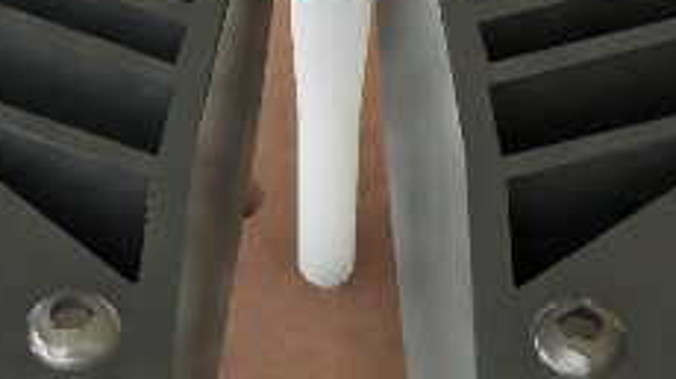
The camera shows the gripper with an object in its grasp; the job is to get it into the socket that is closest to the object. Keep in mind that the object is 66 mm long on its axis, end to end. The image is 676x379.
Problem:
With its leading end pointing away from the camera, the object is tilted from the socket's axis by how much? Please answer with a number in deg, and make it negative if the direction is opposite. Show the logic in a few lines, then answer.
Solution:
Leading end at (326, 263)
30 mm back along its center line: (329, 58)
If it were straight, that would be at (322, 19)
The difference has a component of 37.2 px toward the camera
At about 10.17 px/mm, that's 37.2 / 10.17 = 3.7 mm
Its tail end leans asin(3.7 / 30) = 7° that way, so its leading end points away from the camera
Answer: 7
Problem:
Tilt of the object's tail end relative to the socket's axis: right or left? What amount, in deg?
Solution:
right, 1°
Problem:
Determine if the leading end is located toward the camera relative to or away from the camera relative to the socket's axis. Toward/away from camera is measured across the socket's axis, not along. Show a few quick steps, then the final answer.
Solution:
Leading end at (326, 263), socket at (227, 196)
Gap along the axis ≈ 1.0 mm
Pushed straight in, it lands at (326, 271)
Its miss has a component of 79.2 px toward the camera
Scale that way ≈ 9.53 px/mm
Offset = 79.2 / 9.53 = 8.3 mm
Answer: toward
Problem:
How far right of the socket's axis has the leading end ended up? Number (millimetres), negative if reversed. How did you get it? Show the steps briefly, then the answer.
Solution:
Leading end at (326, 263), socket at (227, 196)
Gap along the axis ≈ 1.0 mm
Pushed straight in, it lands at (326, 271)
Its miss has a component of 95.2 px right
Scale that way ≈ 11.77 px/mm
Offset = 95.2 / 11.77 = 8.1 mm
Answer: 8.1
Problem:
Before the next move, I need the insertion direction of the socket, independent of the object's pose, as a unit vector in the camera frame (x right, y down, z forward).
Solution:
[0.03, 0.73, 0.68]
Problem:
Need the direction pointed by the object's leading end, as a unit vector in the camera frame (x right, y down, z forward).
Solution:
[0.02, 0.64, 0.77]
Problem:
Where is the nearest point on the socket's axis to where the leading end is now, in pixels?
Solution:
(227, 188)
